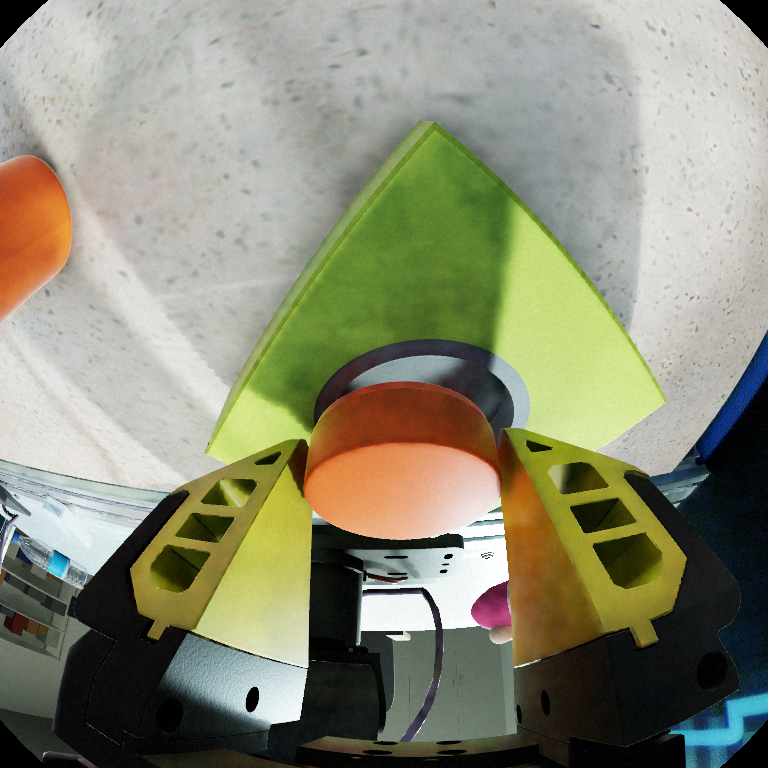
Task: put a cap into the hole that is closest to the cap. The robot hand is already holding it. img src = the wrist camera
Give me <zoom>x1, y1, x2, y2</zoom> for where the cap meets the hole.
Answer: <zoom>180, 200, 590, 610</zoom>
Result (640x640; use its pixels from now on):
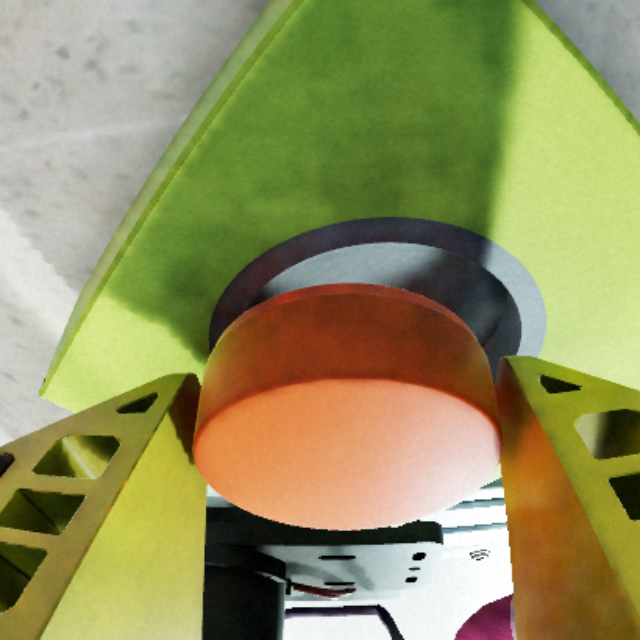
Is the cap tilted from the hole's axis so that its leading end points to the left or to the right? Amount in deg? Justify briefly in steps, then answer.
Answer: Leading end at [347, 384]
10 mm back along its center line: [347, 430]
If it were straight, that would be at [348, 431]
The difference has a component of 0.4 px to the left
At about 5.88 px/mm, that's 0.4 / 5.88 = 0.1 mm
Its back end leans asin(0.1 / 10) = 1° that way, so its leading end points to the right
Final answer: right, 1°
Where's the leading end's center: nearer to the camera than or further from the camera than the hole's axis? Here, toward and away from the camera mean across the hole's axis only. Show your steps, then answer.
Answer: Leading end at [347, 384], hole at [379, 356]
Gap along the axis ≈ 3.0 mm
Pushed straight in, it lands at [346, 371]
Its miss has a component of 13.0 px further from the camera
Scale that way ≈ 3.42 px/mm
Offset = 13.0 / 3.42 = 3.8 mm
Final answer: further
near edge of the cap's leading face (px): [337, 282]
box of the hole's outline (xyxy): [234, 243, 521, 432]
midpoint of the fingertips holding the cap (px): [346, 388]
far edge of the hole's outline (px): [380, 432]
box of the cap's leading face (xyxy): [210, 282, 483, 453]
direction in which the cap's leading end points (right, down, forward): [0.02, -0.67, 0.74]
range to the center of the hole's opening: 9.9 cm
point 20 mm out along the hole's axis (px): [387, 453]
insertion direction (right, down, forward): [0.01, -0.68, 0.73]
